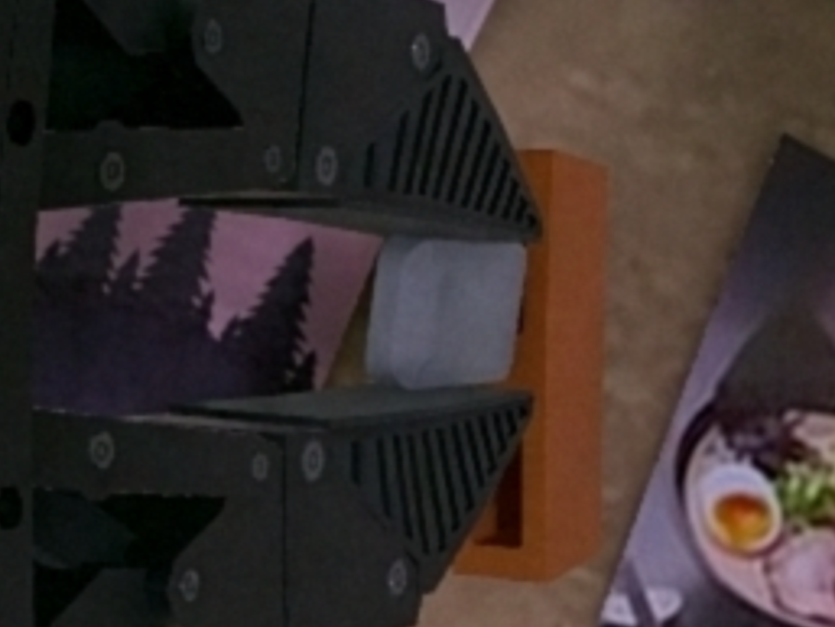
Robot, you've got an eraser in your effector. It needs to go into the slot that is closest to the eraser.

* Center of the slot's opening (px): (498, 260)
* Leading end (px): (498, 308)
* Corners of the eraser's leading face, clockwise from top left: (485, 241), (530, 248), (511, 376), (467, 367)
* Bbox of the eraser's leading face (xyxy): [467, 241, 530, 376]
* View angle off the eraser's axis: 23°
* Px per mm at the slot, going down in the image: 5.4
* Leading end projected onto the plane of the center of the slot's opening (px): (498, 308)
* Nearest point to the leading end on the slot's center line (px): (497, 260)

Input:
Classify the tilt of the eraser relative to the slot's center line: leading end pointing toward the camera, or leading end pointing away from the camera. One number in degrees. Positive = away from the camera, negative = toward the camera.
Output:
1

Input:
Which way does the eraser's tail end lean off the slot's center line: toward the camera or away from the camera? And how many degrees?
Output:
Toward, 1°

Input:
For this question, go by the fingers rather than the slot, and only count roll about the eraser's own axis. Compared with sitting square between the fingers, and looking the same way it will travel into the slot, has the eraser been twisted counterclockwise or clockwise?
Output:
clockwise

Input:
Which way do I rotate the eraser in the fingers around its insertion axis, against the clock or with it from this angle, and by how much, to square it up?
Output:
Against the clock, 7°

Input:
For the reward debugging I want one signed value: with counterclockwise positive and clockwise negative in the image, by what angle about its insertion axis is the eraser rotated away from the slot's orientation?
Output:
-8°

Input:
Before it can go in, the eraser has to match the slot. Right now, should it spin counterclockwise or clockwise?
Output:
counterclockwise
